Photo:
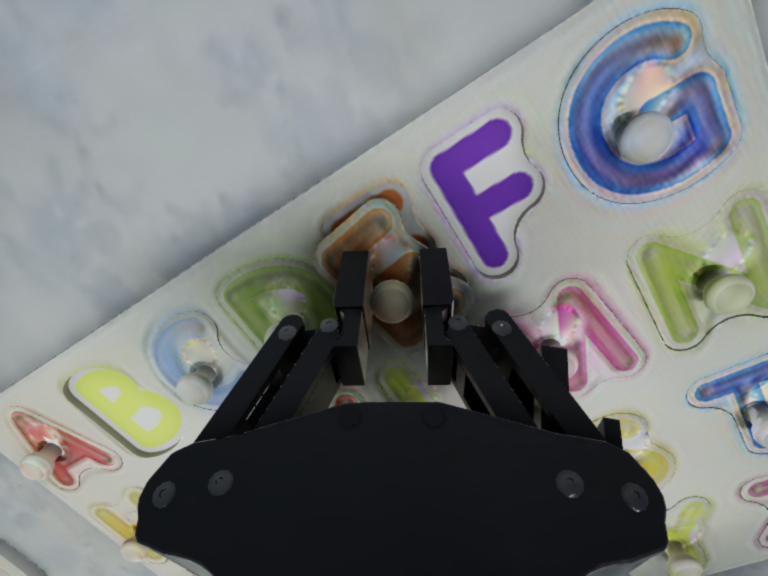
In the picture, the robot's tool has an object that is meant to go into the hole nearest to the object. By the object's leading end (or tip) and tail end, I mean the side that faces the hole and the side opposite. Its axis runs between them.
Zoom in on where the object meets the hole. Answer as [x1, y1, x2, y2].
[250, 140, 520, 410]
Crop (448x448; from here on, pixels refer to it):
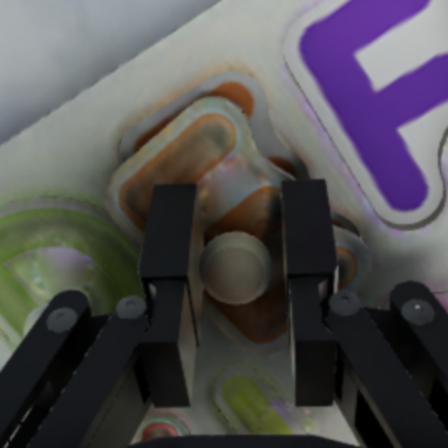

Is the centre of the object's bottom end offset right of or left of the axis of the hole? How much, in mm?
0 mm

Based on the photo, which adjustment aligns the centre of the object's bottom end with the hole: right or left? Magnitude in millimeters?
0 mm

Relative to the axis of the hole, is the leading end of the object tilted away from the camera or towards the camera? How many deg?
Away, 7°

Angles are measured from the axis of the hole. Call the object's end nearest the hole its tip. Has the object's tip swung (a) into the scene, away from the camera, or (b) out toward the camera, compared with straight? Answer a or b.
a

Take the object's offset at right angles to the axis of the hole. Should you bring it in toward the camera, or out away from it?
In toward the camera

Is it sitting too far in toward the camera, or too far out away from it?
Too far out away from it

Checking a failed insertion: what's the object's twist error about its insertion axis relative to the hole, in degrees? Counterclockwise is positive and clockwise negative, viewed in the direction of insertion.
8°

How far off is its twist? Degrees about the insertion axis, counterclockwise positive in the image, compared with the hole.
+8

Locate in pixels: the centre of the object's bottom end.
(239, 228)

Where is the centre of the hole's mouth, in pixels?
(240, 201)

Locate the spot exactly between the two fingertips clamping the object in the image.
(240, 223)

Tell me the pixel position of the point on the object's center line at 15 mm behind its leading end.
(235, 255)

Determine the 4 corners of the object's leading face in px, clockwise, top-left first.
(93, 192), (215, 76), (384, 264), (260, 362)

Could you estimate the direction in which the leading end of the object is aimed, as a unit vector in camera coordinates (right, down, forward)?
[0.06, -0.32, 0.95]

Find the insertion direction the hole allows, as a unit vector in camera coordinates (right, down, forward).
[0.07, -0.43, 0.90]

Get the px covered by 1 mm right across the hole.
5.3

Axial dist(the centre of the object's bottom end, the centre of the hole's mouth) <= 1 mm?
No

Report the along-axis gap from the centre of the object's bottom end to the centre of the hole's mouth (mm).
6 mm

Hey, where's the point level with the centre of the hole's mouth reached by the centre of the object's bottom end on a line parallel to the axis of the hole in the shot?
(240, 215)
